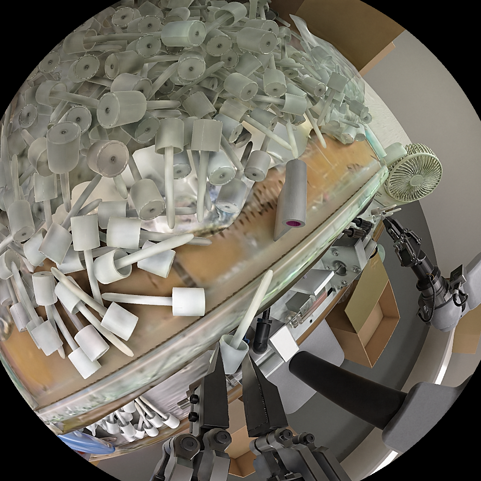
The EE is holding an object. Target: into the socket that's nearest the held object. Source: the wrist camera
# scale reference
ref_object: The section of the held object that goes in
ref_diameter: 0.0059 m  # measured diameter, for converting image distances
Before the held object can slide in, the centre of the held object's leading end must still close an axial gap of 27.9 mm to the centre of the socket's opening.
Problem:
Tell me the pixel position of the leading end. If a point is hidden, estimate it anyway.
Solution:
[271, 269]
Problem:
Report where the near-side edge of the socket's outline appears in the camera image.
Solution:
[294, 221]
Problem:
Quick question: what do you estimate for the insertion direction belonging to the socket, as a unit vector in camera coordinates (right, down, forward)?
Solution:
[0.16, -0.96, 0.23]
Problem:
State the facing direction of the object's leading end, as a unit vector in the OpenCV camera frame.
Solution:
[0.42, -0.91, 0.08]
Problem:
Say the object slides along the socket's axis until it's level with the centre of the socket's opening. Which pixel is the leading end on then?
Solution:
[276, 226]
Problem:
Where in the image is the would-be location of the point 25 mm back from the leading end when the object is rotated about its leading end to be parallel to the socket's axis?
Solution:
[265, 309]
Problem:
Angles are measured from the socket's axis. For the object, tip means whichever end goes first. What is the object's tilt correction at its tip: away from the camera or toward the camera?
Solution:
The tip needs 4.6° away from the camera.
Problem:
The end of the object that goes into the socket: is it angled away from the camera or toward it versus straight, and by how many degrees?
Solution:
Toward the camera, 4.6°
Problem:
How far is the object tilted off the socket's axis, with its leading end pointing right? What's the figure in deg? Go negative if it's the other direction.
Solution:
+16.6
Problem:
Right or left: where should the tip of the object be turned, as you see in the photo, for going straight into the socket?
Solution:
left
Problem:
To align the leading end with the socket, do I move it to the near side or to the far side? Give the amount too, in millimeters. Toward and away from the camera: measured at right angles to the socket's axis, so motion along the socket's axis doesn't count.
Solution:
near side, 8.3 mm
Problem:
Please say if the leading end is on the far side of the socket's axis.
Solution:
yes
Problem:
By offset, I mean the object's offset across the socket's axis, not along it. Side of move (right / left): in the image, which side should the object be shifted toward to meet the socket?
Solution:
Right
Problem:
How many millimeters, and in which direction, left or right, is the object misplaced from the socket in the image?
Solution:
10.3 mm, left
